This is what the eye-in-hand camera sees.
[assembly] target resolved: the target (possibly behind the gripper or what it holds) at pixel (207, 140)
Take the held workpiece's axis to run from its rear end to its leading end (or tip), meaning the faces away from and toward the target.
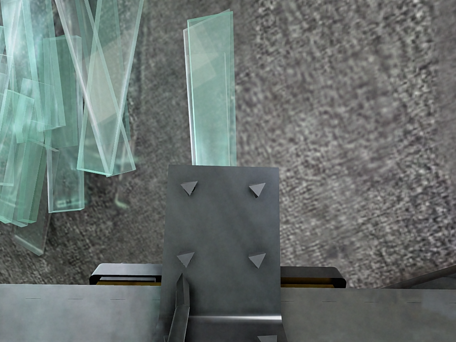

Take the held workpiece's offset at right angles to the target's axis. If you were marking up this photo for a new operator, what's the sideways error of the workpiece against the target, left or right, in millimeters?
Right, 8 mm
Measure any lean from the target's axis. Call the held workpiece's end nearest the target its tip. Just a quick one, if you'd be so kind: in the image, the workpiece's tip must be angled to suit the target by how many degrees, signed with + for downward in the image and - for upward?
-2°
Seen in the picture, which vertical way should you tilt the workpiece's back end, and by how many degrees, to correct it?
Down, 2°
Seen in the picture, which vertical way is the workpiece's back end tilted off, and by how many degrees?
Up, 2°
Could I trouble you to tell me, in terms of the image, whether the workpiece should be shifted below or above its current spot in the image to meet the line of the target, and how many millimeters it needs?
Below, 5 mm
